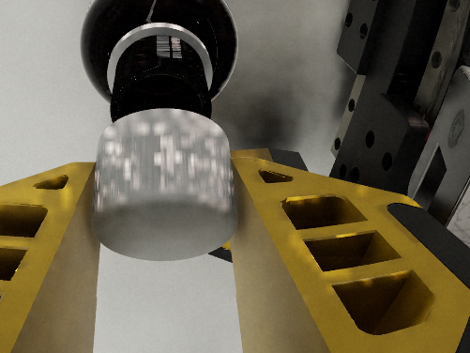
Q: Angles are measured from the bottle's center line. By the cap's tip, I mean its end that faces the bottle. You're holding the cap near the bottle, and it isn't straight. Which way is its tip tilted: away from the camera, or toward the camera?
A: toward
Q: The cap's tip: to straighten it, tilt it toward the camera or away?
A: Away, by 18°.
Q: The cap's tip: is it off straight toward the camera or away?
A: Toward, by 18°.
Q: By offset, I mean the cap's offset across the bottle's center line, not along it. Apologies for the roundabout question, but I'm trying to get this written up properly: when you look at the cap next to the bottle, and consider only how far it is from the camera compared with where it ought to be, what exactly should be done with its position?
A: Move it closer to the camera
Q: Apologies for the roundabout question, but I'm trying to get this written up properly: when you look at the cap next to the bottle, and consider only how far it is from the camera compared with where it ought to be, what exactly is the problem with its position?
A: It's too far from the camera
